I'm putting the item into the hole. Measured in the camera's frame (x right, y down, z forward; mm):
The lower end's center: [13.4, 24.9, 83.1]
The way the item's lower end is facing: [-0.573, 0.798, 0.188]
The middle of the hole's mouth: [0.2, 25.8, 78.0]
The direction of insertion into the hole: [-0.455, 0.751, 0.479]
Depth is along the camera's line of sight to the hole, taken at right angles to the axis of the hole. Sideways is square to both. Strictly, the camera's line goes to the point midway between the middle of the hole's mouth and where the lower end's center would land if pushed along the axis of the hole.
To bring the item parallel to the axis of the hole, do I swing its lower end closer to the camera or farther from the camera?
Farther
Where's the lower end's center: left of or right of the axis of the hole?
Right
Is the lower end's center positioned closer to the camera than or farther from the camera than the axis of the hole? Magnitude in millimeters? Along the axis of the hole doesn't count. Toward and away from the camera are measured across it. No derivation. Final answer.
10.9 mm farther
